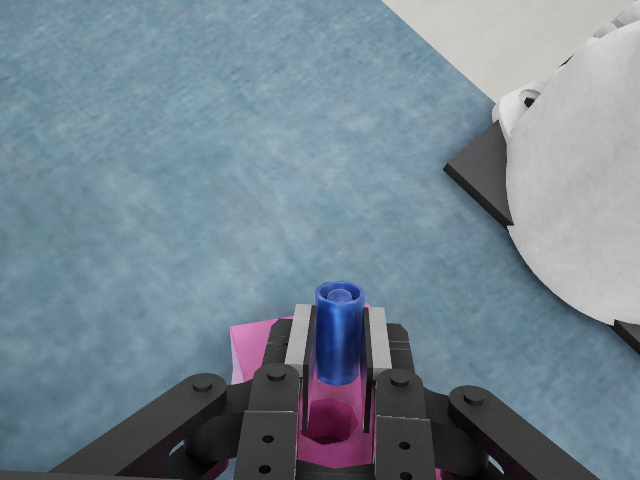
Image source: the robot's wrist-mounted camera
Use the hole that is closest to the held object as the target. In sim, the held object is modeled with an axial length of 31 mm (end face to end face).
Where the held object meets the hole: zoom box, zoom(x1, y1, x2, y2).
zoom(200, 210, 470, 480)
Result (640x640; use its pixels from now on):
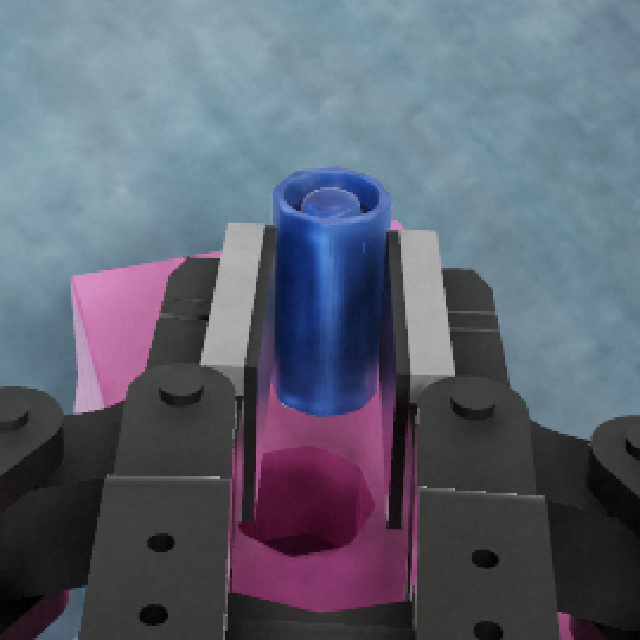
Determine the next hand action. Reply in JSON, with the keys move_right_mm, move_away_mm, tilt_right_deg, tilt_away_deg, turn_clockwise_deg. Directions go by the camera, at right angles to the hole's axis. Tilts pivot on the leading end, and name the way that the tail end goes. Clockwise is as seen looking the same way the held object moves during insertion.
{"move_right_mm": -2.8, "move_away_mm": -10.5, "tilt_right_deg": -1, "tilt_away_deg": -8, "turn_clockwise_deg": 0}
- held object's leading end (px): (323, 385)
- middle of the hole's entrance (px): (301, 498)
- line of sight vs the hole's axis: 43°
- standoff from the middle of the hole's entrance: 11.8 mm
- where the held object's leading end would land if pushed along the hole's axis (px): (322, 445)
